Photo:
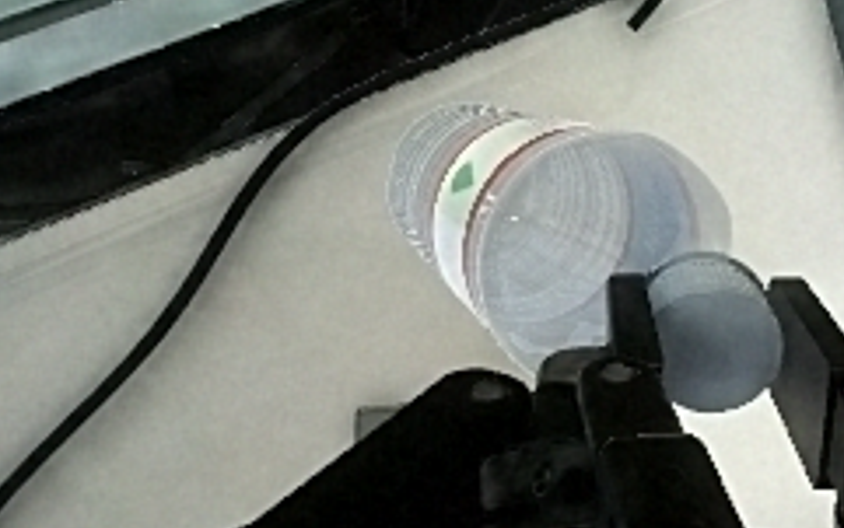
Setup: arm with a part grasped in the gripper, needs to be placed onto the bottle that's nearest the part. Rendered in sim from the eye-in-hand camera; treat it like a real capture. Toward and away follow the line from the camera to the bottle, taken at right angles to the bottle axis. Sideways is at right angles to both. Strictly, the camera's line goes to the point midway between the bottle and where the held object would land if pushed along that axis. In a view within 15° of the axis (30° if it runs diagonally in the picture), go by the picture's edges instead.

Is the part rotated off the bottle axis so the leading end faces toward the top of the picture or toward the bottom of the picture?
Up
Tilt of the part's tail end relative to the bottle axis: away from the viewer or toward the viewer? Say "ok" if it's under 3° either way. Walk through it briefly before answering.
Leading end at x=699, y=314
10 mm back along its center line: x=707, y=337
If it were straight, that would be at x=726, y=330
The difference has a component of 10.8 px toward the viewer
At about 4.5 px/mm, that's 10.8 / 4.5 = 2.4 mm
Its tail end leans asin(2.4 / 10) = 14° that way, so its leading end points away from the viewer
=> Toward
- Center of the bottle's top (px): x=677, y=303
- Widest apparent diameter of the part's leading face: 140 px
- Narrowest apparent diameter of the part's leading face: 127 px
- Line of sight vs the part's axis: 26°
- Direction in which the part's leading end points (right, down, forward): [0.04, -0.25, 0.97]
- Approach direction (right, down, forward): [-0.32, -0.13, 0.94]
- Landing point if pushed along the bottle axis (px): x=678, y=303
